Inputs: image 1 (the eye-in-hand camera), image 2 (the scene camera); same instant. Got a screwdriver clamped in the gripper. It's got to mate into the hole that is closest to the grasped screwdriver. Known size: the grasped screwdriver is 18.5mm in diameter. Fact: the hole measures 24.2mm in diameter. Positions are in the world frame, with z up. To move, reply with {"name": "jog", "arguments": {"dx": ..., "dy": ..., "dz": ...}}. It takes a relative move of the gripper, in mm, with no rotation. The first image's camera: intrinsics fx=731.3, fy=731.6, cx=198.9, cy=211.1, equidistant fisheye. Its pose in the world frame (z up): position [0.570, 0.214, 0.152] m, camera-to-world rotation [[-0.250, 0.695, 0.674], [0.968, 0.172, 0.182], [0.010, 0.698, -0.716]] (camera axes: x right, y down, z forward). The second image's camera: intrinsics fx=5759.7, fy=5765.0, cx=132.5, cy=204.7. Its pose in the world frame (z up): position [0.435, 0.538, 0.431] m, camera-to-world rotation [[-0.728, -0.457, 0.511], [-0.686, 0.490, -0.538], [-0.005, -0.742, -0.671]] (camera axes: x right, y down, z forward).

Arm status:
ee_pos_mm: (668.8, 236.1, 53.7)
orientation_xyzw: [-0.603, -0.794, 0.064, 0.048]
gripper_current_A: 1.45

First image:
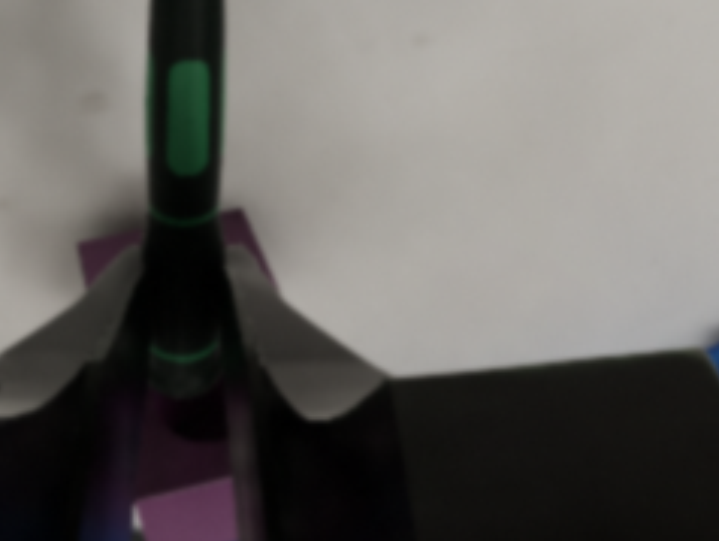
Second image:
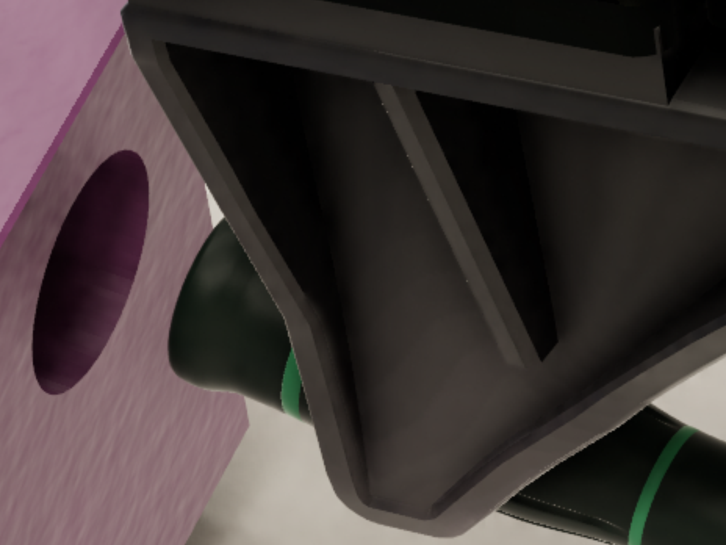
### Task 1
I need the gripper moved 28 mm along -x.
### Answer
{"name": "jog", "arguments": {"dx": -28.0, "dy": 0.0, "dz": 0.0}}
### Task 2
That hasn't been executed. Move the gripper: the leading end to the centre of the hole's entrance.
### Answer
{"name": "jog", "arguments": {"dx": 7.7, "dy": 7.8, "dz": 1.9}}
